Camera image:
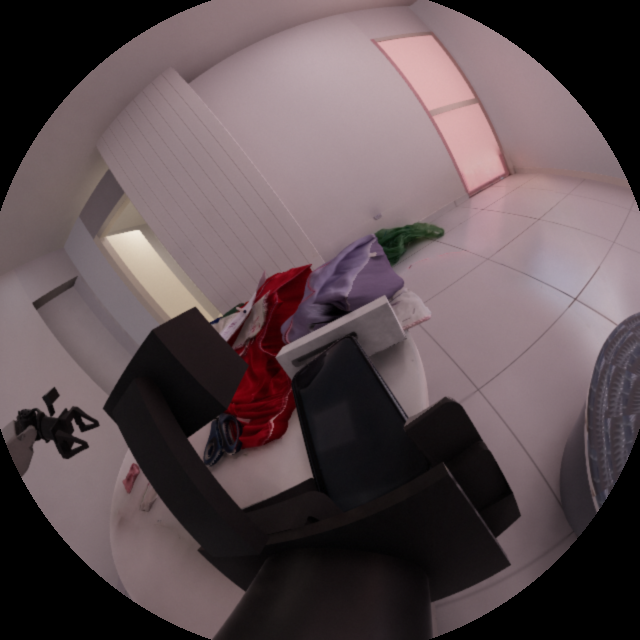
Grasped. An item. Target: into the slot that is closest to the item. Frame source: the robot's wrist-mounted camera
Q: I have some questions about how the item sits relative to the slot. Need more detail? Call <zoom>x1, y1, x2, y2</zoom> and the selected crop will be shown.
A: <zoom>150, 260, 440, 550</zoom>
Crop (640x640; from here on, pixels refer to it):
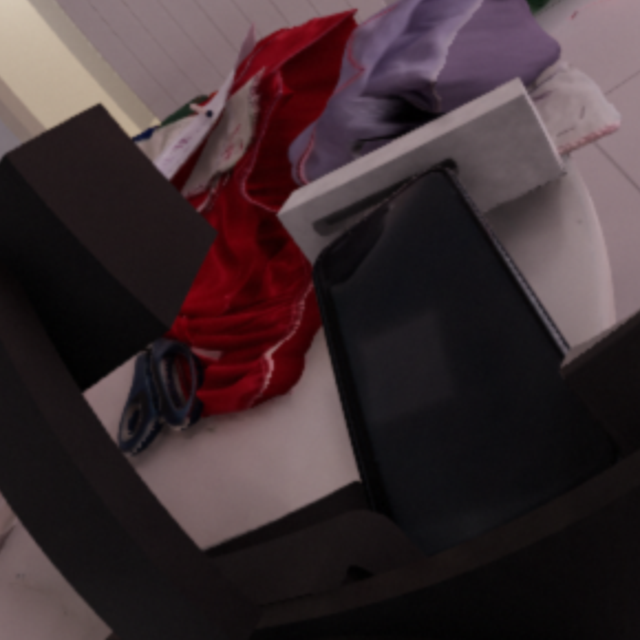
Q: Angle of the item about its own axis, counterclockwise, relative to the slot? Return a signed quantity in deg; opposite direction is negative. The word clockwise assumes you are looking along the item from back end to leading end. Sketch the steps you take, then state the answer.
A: Across its leading end, its midline runs from [325, 251] to [429, 172]
Matched to the slot, that would run from [321, 248] to [432, 176]
So it's rolled about 6° counterclockwise
Answer: +6
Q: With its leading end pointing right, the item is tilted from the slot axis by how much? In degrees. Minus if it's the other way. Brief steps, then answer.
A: Leading end at [376, 213]
50 mm back along its center line: [406, 286]
If it were straight, that would be at [353, 274]
The difference has a component of 54.5 px right
At about 2.51 px/mm, that's 54.5 / 2.51 = 21.7 mm
Its back end leans asin(21.7 / 50) = 26° that way, so its leading end points left
Answer: -26
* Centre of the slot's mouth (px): [382, 200]
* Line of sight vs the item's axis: 40°
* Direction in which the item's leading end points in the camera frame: [-0.24, -0.47, 0.85]
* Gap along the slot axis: 13.2 mm
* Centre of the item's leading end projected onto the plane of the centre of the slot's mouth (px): [381, 200]
